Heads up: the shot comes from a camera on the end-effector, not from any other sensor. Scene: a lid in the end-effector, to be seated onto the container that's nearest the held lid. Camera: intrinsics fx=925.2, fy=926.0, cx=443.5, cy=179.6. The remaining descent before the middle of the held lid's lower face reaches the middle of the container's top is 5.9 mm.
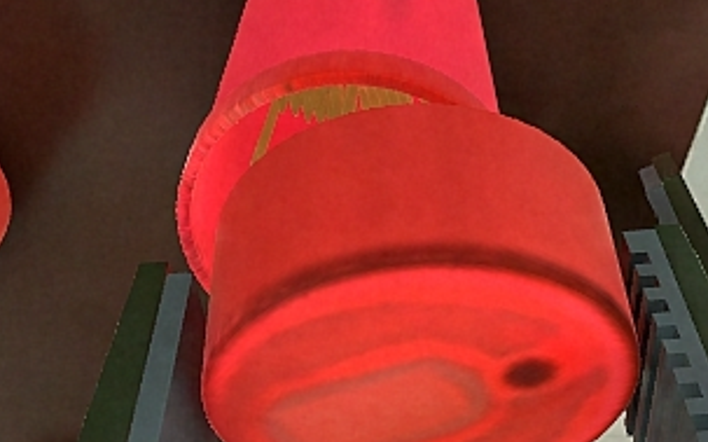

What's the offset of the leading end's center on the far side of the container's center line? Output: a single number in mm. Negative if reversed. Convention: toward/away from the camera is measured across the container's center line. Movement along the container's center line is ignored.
-0.8
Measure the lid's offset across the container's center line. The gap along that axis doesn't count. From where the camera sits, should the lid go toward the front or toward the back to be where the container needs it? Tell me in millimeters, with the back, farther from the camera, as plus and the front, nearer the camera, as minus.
+0.8 mm
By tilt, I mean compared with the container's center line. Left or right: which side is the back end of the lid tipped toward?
Right
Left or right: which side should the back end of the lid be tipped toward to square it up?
Left
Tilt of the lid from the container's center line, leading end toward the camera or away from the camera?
Toward
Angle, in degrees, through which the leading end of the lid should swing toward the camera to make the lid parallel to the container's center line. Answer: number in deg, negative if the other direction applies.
-12
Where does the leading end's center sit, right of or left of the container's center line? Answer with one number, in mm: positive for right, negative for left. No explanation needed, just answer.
8.1
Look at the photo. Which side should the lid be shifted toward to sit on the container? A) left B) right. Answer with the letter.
A
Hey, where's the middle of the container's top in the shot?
(353, 230)
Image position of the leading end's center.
(413, 251)
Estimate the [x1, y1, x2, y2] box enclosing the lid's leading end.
[215, 103, 604, 361]
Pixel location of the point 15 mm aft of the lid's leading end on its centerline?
(420, 346)
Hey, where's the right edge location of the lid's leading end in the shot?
(603, 246)
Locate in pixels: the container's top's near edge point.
(350, 72)
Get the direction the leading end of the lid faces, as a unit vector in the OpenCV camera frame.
[-0.08, -0.70, 0.70]
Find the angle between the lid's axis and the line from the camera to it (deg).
49
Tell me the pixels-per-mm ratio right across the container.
7.3
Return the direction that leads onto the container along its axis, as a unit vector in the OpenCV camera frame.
[-0.05, -0.55, 0.84]
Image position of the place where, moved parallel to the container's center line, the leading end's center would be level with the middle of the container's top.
(412, 225)
